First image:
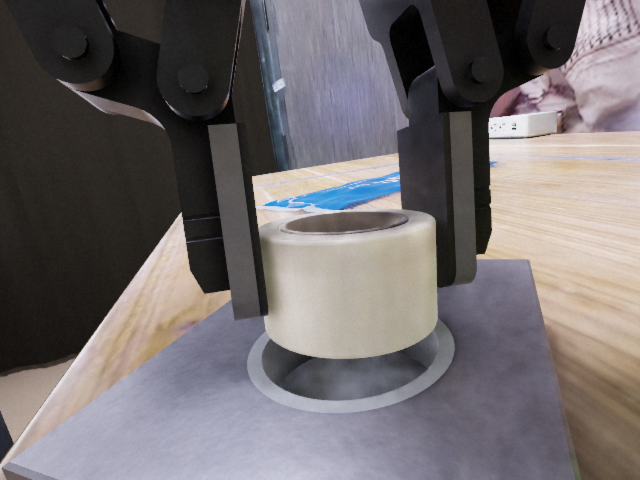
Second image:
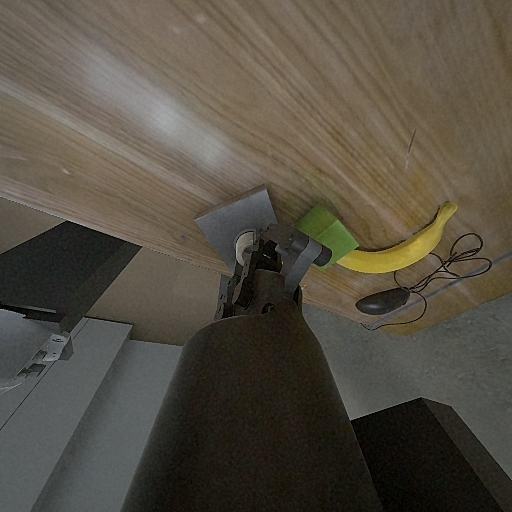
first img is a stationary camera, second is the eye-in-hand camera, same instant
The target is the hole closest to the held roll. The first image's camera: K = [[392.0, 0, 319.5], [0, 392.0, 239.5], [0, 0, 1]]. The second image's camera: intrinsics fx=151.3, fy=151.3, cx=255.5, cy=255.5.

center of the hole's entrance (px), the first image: (348, 342)
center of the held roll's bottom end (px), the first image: (349, 317)
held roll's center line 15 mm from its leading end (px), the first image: (345, 255)
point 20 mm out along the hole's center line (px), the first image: (337, 262)
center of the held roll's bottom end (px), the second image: (251, 245)
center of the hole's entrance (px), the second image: (251, 244)
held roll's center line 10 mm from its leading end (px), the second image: (252, 249)
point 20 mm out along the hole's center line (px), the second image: (252, 253)
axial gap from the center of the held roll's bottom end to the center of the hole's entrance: 6 mm
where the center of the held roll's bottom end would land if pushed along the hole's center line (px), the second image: (251, 243)
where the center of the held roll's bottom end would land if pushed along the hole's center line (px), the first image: (352, 338)
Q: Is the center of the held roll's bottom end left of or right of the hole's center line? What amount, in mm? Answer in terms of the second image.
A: 0 mm
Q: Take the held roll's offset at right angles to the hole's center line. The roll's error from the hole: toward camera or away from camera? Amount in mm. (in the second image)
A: Toward camera, 2 mm.
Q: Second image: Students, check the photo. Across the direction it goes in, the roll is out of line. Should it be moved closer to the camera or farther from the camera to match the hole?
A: Farther
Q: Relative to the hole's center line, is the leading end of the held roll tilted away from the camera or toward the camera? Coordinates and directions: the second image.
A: away
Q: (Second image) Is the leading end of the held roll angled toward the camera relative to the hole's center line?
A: no
